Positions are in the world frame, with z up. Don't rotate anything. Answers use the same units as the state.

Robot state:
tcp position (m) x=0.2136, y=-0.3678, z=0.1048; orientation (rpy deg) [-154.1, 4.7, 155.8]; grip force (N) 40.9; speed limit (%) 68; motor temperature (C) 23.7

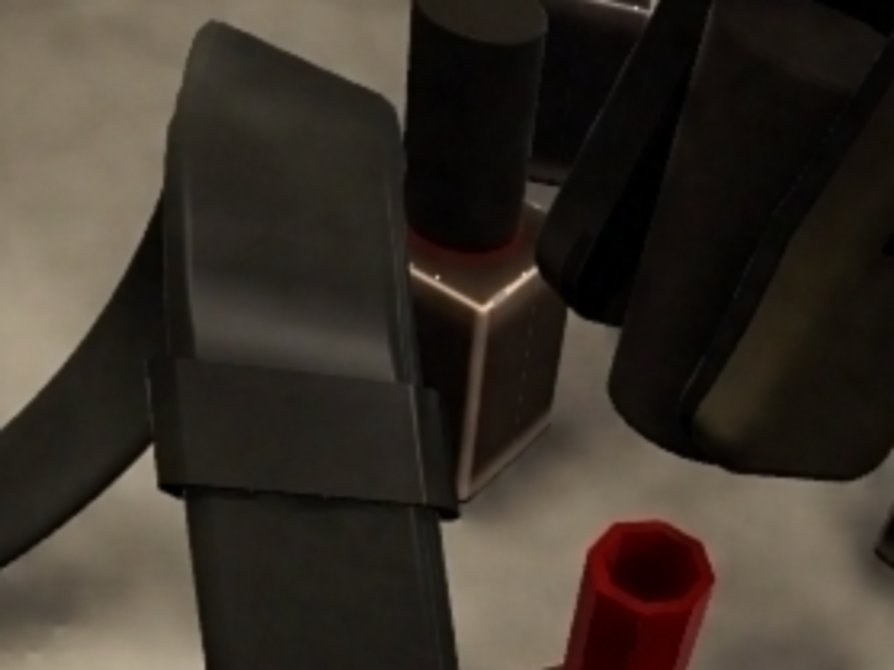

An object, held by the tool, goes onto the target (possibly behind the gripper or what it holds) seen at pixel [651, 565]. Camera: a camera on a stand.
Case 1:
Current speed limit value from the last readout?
68%

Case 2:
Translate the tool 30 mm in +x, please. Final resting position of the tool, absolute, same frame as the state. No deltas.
x=0.2436, y=-0.3678, z=0.1048
